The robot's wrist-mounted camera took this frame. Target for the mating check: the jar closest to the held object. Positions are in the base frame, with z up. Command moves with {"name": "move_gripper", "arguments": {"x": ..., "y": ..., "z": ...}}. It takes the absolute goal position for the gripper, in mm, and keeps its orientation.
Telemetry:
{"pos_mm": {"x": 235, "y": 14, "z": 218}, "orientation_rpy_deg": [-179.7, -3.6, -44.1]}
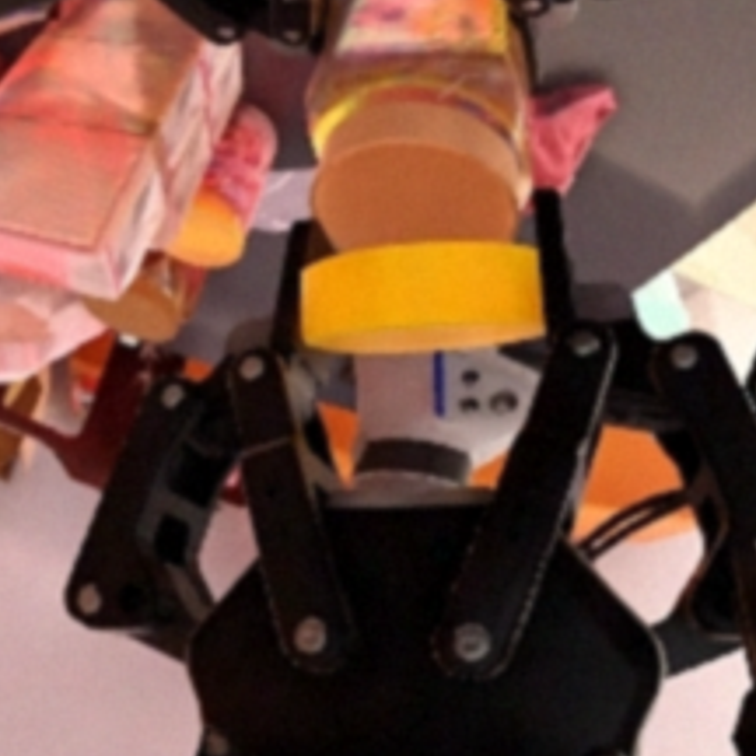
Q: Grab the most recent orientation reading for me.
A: [-179.7, -3.6, -44.1]
